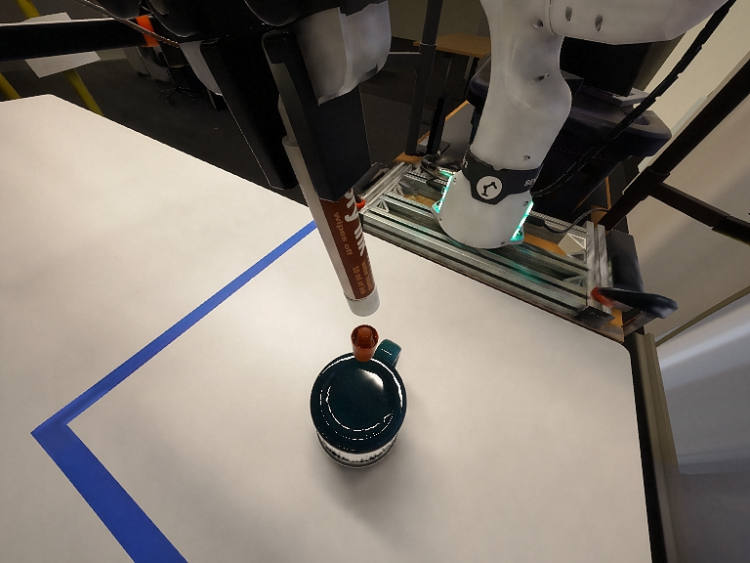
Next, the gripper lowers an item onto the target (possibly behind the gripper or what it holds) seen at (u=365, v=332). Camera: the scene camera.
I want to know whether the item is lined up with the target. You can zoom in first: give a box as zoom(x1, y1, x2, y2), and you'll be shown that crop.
zoom(310, 270, 420, 380)
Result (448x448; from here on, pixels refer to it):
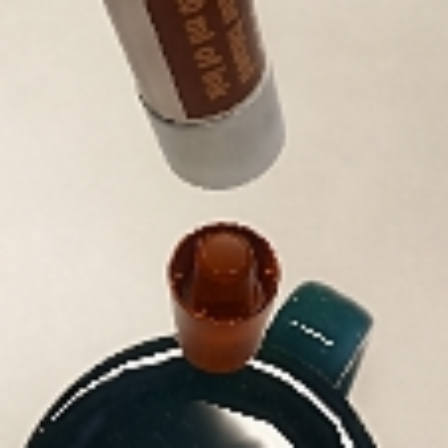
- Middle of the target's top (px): [225, 254]
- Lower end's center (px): [224, 136]
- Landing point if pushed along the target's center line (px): [218, 216]
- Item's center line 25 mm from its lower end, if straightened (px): [232, 21]
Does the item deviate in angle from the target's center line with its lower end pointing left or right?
Right
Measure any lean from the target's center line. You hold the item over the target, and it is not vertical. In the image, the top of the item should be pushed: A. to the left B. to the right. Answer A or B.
B
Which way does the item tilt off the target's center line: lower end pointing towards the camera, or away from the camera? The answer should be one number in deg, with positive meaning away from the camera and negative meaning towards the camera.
+2
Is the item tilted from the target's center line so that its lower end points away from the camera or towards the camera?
Away
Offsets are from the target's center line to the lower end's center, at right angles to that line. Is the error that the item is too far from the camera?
Yes
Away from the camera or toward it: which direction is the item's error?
Away from the camera.
